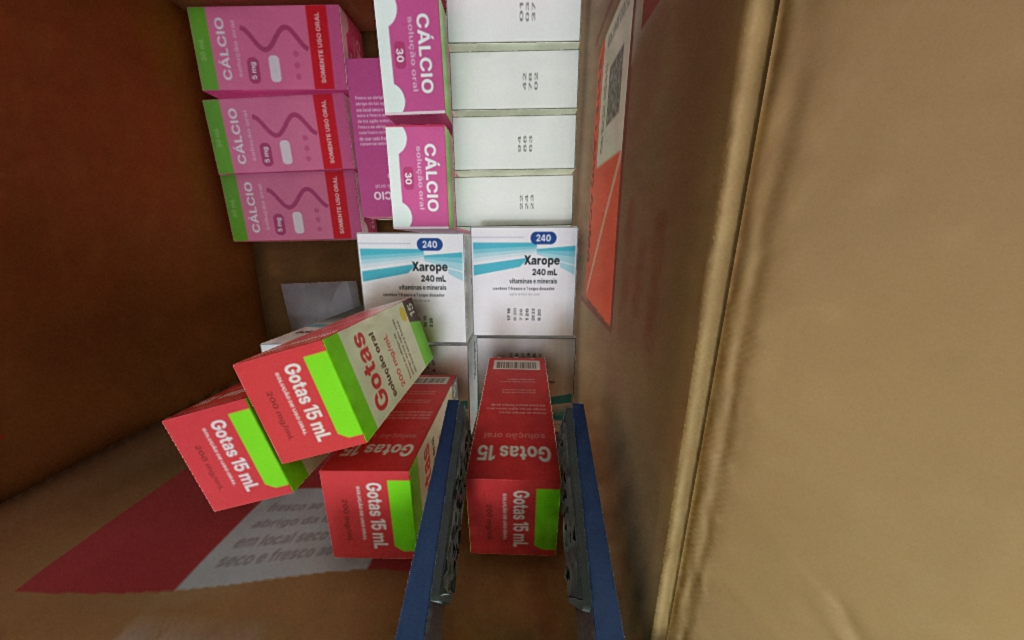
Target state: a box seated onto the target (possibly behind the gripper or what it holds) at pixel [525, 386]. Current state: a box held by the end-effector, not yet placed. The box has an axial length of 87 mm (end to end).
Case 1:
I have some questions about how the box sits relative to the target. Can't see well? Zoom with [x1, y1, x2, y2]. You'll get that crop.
[320, 260, 660, 600]
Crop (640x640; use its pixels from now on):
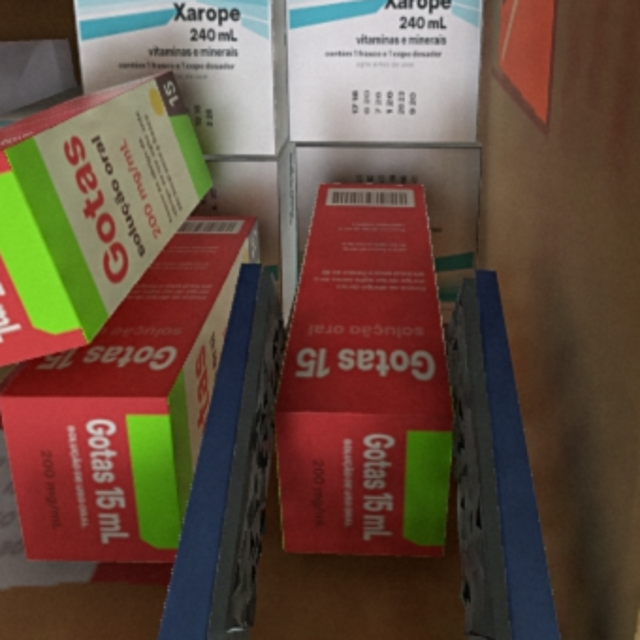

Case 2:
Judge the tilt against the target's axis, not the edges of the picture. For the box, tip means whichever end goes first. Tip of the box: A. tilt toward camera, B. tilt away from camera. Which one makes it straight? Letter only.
B

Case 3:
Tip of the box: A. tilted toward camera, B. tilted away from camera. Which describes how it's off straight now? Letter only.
A

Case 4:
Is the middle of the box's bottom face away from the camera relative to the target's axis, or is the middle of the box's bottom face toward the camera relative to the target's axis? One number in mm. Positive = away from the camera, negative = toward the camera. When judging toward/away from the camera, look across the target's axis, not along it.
-3.0

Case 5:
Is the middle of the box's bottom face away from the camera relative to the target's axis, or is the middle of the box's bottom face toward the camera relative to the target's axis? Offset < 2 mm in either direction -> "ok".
Toward

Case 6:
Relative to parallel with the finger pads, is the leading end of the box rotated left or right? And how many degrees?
0°

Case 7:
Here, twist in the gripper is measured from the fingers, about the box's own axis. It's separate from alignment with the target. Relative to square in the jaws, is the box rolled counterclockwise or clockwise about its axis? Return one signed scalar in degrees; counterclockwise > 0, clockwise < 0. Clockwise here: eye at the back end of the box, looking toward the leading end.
1

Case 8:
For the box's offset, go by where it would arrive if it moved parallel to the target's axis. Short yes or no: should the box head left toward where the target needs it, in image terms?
No

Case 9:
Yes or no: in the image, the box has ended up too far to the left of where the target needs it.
Yes
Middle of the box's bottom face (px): [370, 236]
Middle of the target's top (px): [386, 238]
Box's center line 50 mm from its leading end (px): [367, 347]
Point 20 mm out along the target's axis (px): [387, 266]
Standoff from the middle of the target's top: 5.1 mm
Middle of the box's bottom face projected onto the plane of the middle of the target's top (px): [370, 230]
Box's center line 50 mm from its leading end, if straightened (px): [368, 322]
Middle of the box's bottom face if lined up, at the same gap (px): [387, 244]
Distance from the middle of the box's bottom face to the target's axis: 6.2 mm
